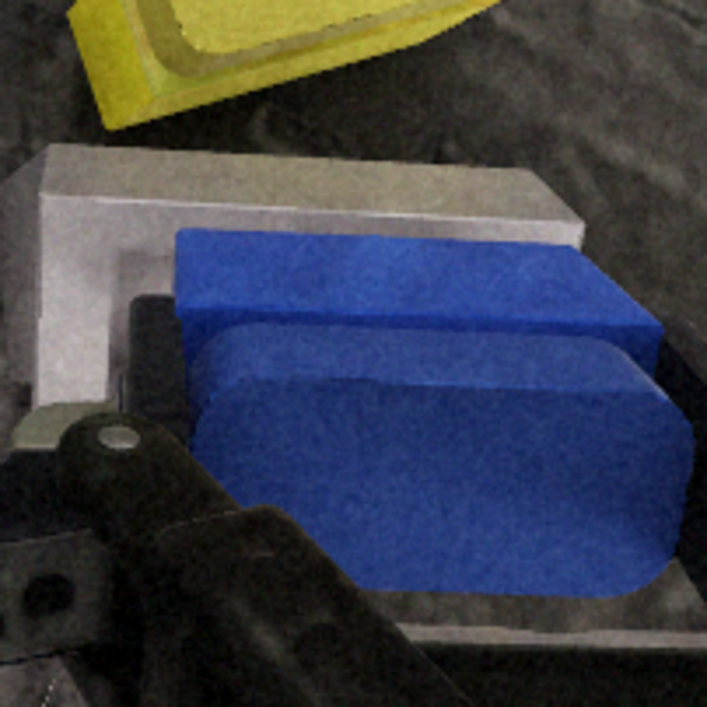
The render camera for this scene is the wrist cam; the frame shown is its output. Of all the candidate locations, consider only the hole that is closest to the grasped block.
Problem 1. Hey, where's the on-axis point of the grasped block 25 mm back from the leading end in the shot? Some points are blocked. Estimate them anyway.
(394, 389)
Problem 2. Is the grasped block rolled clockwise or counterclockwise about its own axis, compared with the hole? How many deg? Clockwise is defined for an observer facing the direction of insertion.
1 degree counterclockwise
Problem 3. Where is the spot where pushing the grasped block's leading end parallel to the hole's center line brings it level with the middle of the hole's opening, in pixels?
(347, 283)
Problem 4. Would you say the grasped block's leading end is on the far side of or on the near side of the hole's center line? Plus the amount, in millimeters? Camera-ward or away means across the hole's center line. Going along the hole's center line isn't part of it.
7.4 mm to the near side
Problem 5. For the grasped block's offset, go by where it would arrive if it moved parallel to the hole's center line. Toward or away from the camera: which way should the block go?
Away from the camera
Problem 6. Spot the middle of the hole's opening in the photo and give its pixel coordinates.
(292, 342)
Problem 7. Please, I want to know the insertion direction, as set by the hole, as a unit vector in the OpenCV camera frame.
[-0.04, -0.35, 0.93]
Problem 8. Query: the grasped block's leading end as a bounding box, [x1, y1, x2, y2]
[166, 227, 576, 427]
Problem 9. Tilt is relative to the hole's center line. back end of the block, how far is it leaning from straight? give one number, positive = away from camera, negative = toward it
-5°
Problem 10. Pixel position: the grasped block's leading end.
(367, 330)
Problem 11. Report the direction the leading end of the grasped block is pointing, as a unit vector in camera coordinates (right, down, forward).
[-0.01, -0.28, 0.96]
